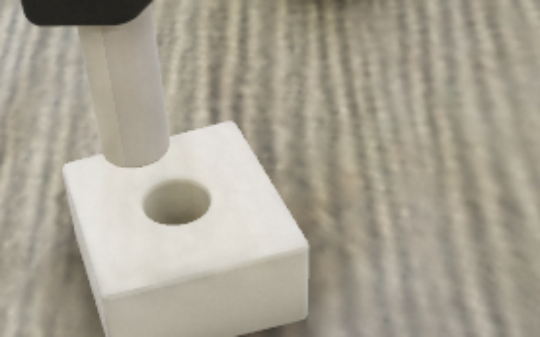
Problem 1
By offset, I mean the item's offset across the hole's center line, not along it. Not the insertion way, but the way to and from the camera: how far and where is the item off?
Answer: 8 mm too close to the camera
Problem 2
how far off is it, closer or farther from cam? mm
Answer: closer, 8 mm
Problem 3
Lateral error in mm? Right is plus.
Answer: -5 mm
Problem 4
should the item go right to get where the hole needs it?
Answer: yes
